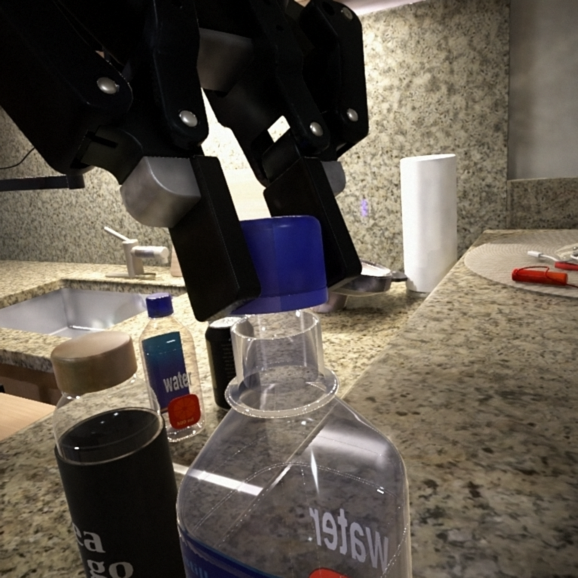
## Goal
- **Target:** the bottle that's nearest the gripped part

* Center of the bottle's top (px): [275, 323]
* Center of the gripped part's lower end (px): [272, 305]
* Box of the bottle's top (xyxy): [230, 308, 320, 340]
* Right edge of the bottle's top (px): [320, 318]
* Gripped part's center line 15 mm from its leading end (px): [267, 251]
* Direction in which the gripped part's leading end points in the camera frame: [0.09, 0.99, 0.10]
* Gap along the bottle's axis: 5.4 mm
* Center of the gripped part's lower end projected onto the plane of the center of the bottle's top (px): [274, 324]
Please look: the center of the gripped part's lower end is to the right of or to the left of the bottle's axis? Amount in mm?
Left, 0.2 mm
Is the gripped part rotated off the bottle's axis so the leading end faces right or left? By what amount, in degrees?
Left, 1 degree
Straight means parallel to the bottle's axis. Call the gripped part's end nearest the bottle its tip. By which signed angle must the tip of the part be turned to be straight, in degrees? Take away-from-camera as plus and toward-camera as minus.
+10°
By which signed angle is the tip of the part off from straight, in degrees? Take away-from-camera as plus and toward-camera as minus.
-10°
